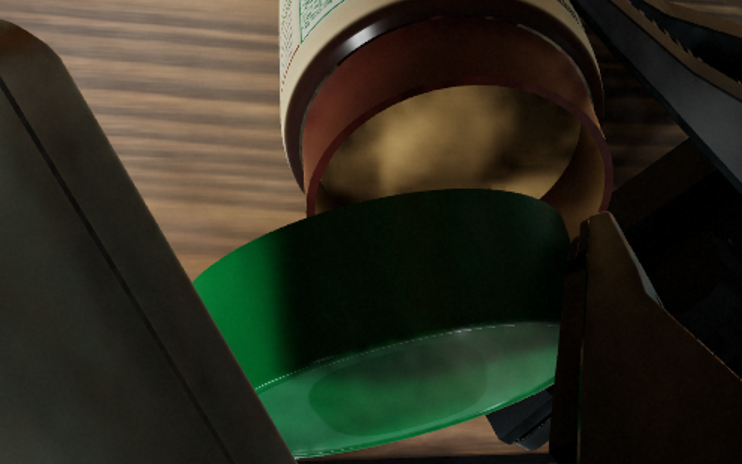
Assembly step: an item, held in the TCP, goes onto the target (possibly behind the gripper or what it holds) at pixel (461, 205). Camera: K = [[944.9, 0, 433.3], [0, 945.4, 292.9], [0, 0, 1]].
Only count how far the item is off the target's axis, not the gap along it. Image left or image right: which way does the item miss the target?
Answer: Image left

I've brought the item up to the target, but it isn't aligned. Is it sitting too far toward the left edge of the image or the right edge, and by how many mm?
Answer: The left edge, 18 mm

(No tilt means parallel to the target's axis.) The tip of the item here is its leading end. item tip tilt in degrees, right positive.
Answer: -5

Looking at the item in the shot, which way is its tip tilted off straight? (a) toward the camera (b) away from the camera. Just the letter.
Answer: a

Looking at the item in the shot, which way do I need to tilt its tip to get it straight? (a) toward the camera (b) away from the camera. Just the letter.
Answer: b

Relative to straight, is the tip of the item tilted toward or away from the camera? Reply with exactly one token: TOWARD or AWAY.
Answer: TOWARD

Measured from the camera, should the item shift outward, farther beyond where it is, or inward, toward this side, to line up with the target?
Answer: Outward

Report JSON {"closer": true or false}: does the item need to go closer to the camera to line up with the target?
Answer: {"closer": false}
